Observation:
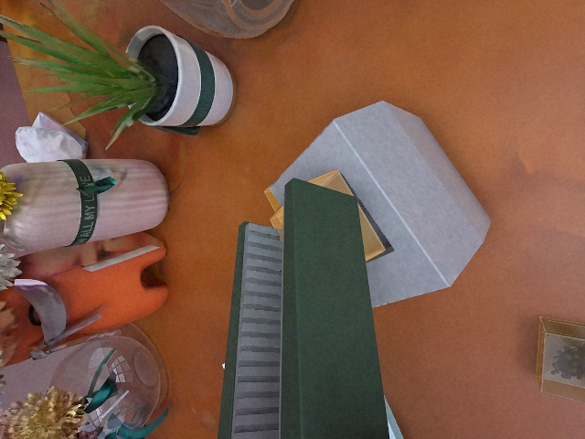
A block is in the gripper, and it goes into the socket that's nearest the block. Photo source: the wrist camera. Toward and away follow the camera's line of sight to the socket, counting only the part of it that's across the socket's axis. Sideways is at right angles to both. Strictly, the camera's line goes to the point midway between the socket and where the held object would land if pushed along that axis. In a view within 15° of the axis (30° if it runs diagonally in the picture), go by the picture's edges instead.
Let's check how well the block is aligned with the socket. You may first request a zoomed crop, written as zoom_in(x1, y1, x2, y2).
zoom_in(230, 140, 410, 320)
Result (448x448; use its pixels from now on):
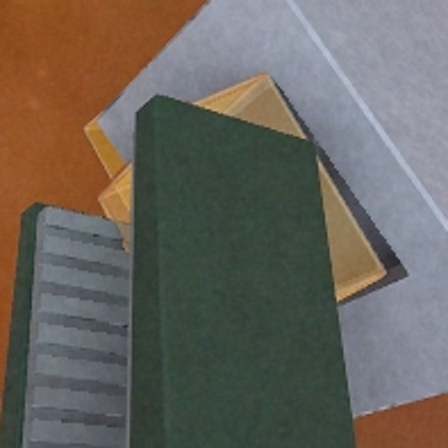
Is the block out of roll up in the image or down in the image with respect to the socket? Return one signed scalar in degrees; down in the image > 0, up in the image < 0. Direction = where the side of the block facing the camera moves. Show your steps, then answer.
Across its leading end, its midline runs from (212, 123) to (320, 310)
Matched to the socket, that would run from (215, 120) to (316, 312)
So it's rolled about 3° up in the image
Answer: -3
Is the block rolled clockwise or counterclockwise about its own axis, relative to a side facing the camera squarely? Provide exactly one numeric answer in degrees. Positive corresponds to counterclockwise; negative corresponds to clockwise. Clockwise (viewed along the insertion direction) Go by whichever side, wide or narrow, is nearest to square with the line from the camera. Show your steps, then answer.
Across its leading end, its midline runs from (212, 123) to (320, 310)
Square to the camera, that would run from (222, 115) to (308, 315)
So it's rolled about 9° counterclockwise
Answer: 9
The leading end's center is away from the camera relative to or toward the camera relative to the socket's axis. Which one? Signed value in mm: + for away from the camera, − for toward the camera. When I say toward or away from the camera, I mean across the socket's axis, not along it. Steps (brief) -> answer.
Leading end at (264, 214), socket at (272, 216)
Gap along the axis ≈ 3.5 mm
Pushed straight in, it lands at (278, 204)
Its miss has a component of 11.7 px toward the camera
Scale that way ≈ 4.71 px/mm
Offset = 11.7 / 4.71 = 2.5 mm
Answer: -2.5
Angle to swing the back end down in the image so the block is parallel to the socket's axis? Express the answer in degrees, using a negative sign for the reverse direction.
9
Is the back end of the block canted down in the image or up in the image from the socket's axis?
Up
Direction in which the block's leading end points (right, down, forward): [0.75, -0.27, 0.60]
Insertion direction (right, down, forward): [0.67, -0.41, 0.62]
